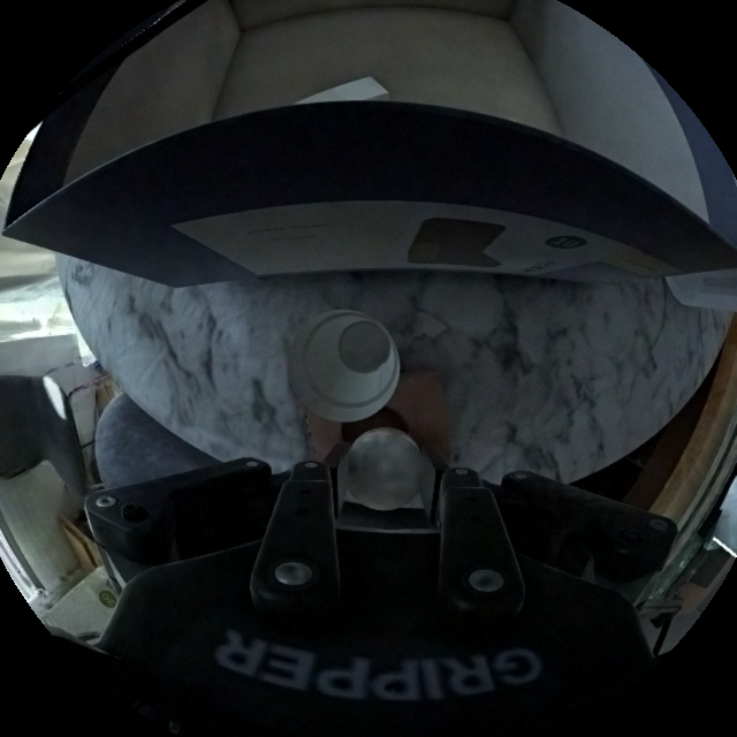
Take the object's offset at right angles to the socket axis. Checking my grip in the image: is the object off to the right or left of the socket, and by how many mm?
Right, 6 mm

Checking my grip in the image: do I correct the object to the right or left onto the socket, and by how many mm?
Left, 6 mm

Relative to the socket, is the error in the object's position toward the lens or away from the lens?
Away from the lens

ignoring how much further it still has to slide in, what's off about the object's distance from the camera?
it's too far

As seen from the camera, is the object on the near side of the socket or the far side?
far

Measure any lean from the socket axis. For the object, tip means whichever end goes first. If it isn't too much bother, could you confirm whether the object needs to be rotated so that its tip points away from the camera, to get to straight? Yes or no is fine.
No
